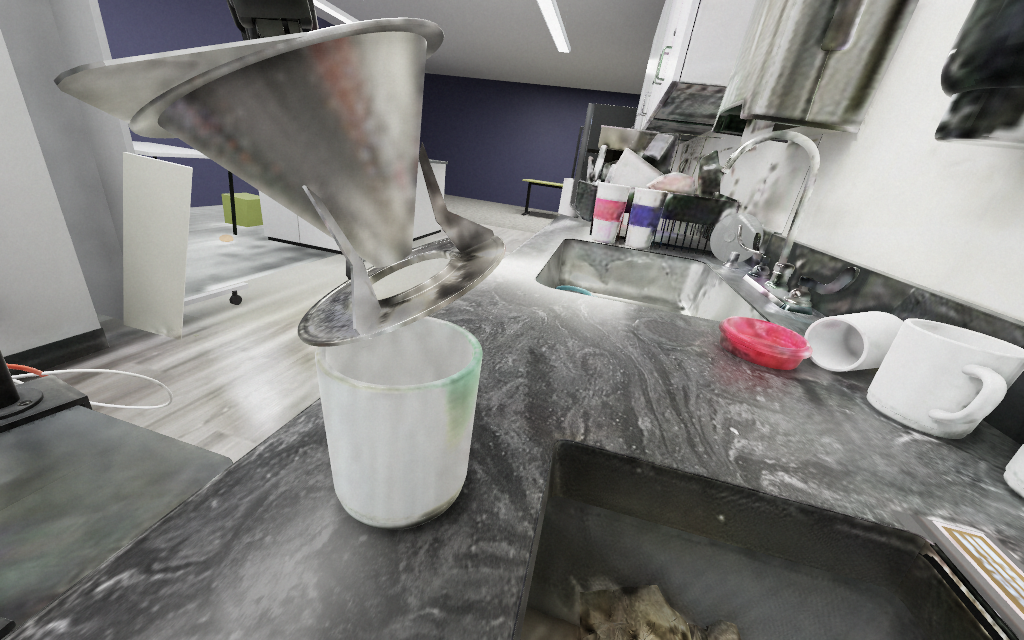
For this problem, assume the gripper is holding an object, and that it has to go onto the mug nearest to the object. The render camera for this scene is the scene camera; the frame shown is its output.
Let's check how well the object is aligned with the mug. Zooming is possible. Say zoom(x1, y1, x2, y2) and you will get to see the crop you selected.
zoom(200, 0, 690, 490)
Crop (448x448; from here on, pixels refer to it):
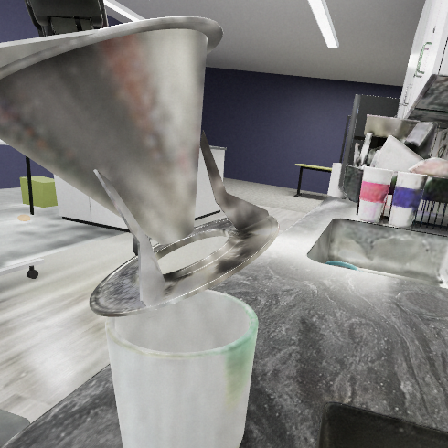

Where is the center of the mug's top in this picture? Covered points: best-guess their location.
x=186, y=315

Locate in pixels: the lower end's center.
x=187, y=257

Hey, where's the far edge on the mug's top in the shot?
x=187, y=286

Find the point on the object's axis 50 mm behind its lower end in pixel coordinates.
x=137, y=159

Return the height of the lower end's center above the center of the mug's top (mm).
34 mm

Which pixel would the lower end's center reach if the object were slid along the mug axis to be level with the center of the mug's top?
x=186, y=316

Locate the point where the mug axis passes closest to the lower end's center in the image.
x=187, y=256

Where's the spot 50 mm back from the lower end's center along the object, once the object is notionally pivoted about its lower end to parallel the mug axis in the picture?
x=189, y=153

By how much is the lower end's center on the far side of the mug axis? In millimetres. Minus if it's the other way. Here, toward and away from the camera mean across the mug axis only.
-1

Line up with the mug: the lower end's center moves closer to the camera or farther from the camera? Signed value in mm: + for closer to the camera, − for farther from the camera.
-1

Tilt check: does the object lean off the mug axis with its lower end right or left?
right

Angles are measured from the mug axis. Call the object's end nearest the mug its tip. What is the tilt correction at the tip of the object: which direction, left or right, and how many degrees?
Left, 26°
